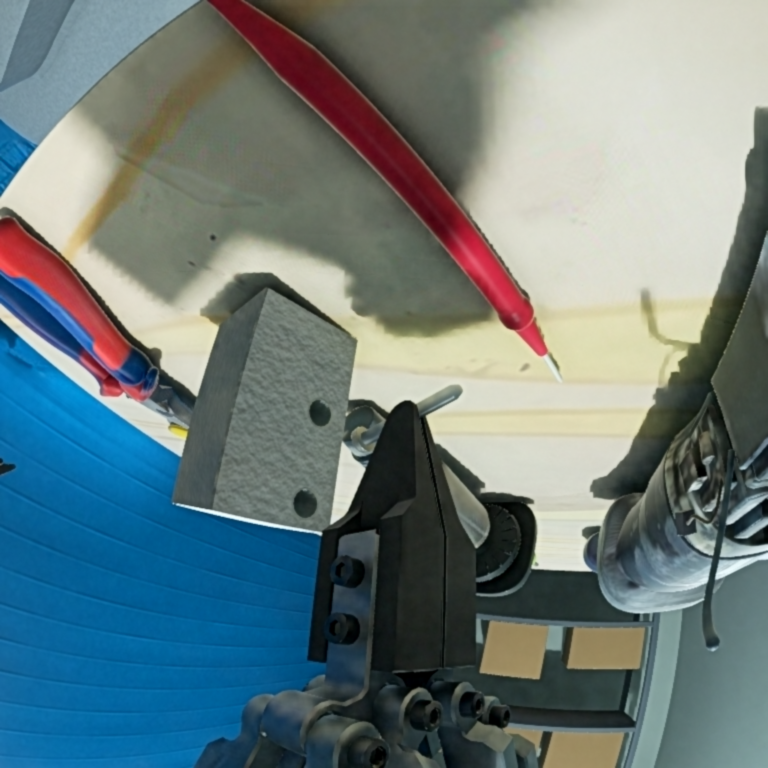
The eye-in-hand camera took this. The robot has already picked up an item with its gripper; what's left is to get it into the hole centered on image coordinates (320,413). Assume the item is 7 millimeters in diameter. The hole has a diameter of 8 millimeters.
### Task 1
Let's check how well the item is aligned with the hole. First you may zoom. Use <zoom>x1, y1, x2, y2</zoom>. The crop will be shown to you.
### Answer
<zoom>300, 360, 500, 560</zoom>
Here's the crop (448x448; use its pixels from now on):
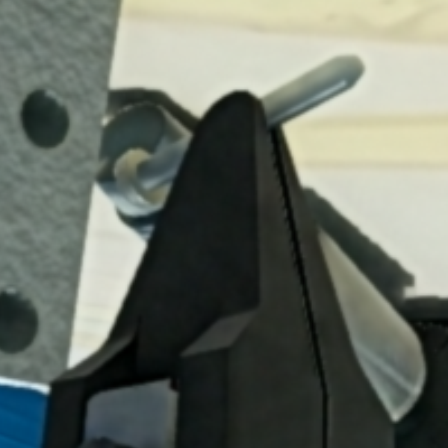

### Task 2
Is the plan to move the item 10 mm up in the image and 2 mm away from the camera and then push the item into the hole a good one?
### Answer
No. Swing the item's back end 14.6° down in the image and 12.3° toward the camera, pivoting on its leading end. Then make that move, and slide it straight in.

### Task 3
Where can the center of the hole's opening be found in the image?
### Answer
(45, 118)

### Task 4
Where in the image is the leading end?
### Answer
(129, 185)

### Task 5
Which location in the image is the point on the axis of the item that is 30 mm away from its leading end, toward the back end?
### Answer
(345, 71)

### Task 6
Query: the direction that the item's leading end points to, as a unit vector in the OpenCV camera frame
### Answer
[-0.77, 0.46, 0.45]

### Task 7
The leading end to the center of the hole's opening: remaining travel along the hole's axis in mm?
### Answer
15 mm

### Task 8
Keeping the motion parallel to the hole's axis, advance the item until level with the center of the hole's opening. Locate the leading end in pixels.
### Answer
(50, 197)
